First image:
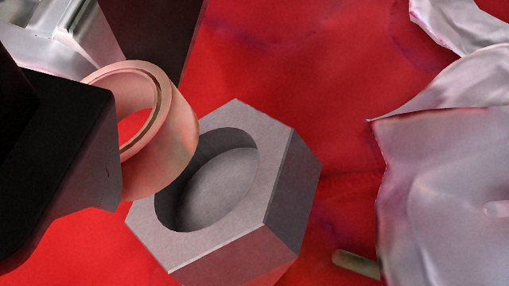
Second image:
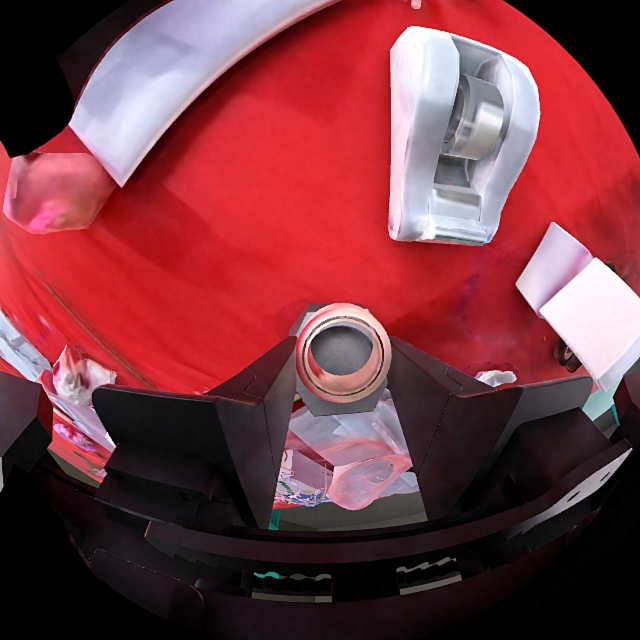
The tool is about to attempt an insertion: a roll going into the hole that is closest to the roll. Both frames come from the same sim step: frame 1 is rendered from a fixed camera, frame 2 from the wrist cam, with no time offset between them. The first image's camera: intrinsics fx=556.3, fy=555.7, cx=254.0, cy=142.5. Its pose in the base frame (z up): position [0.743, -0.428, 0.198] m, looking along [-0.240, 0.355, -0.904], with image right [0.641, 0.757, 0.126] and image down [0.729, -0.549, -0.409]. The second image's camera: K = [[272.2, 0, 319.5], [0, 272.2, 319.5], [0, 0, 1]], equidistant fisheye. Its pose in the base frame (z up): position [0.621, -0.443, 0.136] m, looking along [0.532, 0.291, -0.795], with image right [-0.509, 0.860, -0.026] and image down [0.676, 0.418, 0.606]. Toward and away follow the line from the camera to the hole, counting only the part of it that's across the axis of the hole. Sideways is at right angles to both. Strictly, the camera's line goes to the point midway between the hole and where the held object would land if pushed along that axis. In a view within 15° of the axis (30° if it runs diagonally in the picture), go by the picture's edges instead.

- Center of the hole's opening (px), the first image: [204, 177]
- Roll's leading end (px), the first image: [141, 146]
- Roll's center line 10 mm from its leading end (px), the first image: [123, 128]
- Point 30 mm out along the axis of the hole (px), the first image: [139, 116]
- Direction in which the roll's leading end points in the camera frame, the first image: [0.33, 0.51, 0.79]
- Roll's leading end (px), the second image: [341, 345]
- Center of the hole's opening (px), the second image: [341, 363]
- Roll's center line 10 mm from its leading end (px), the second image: [343, 351]
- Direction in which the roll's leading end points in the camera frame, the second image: [0.04, -0.16, 0.99]
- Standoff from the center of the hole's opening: 18 mm
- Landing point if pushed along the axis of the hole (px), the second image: [338, 344]
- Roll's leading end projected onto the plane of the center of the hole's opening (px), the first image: [179, 180]
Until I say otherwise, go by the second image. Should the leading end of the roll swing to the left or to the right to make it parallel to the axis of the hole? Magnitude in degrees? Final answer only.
4 deg left
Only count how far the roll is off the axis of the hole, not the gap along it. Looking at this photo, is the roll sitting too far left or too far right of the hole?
It's sitting too far left.
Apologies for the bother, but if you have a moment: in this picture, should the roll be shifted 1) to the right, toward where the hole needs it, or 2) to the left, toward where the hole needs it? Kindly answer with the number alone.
1
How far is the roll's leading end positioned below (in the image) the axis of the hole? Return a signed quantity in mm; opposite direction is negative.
-9
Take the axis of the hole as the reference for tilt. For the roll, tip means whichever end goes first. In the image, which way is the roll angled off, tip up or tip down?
Tip up
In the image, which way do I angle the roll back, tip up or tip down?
Tip down
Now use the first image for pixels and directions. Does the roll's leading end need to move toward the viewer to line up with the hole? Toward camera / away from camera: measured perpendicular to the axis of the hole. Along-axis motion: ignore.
Yes
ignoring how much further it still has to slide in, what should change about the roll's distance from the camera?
make it closer
